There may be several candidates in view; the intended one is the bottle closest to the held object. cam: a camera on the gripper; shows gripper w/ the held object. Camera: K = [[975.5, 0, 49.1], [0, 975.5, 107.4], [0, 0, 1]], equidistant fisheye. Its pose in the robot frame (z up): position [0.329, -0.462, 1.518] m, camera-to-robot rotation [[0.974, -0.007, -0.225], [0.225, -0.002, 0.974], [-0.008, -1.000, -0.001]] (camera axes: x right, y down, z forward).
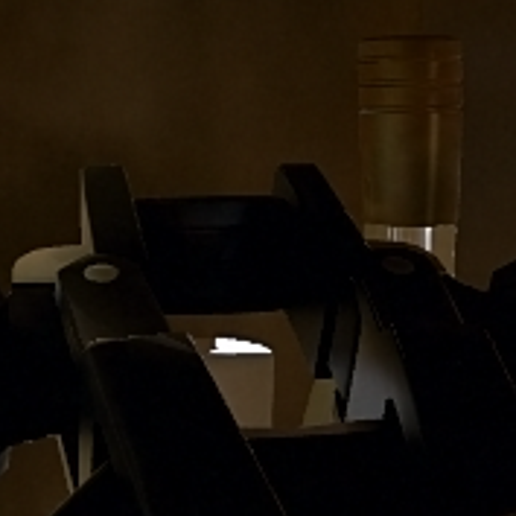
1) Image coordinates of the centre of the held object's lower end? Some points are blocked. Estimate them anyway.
(204, 309)
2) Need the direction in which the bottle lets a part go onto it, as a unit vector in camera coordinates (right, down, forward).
[0.01, 1.00, 0.00]
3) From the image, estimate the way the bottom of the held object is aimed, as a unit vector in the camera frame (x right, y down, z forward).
[0.00, 0.99, -0.14]
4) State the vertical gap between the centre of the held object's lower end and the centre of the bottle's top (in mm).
8.2
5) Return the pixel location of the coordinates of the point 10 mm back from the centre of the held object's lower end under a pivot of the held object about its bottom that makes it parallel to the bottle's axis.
(205, 252)
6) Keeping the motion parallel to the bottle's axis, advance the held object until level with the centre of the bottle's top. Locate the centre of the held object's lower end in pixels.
(203, 355)
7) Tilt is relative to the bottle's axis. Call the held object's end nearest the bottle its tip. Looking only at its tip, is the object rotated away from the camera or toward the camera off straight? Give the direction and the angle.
Toward the camera, 7.9°
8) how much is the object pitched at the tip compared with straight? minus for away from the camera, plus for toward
+7.9°
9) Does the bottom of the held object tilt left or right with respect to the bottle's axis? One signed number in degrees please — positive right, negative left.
1.1
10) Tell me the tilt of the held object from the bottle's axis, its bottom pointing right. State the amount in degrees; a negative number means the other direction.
1.1
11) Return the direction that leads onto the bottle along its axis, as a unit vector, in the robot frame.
[0.00, 0.00, -1.00]
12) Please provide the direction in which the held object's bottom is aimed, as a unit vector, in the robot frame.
[0.03, -0.14, -0.99]
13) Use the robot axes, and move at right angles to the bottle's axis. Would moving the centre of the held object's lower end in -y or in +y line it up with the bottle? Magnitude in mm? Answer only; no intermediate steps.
0.0 mm
